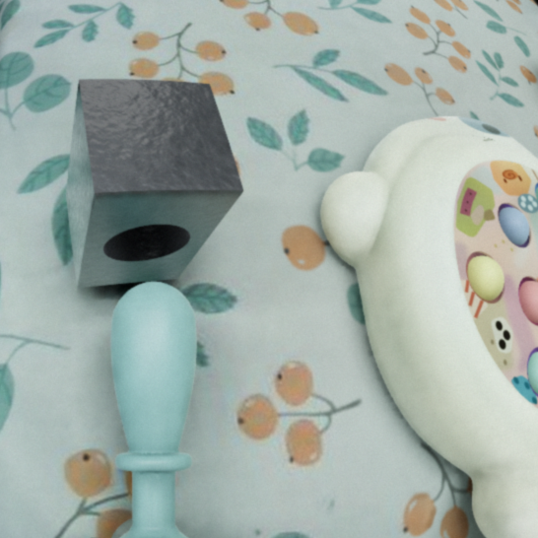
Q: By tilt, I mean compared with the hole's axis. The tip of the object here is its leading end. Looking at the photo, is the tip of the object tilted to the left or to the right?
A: To the right.
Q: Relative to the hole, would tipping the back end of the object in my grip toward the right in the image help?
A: Yes
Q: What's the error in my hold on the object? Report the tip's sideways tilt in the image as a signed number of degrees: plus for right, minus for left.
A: 10°
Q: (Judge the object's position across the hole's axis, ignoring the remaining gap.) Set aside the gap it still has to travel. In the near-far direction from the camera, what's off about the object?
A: It's too far from the camera.
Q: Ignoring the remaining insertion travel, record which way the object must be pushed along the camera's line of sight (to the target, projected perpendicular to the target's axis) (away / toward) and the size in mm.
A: Toward, 8.7 mm
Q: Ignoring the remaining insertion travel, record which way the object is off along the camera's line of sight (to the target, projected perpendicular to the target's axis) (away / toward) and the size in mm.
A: Away, 8.7 mm
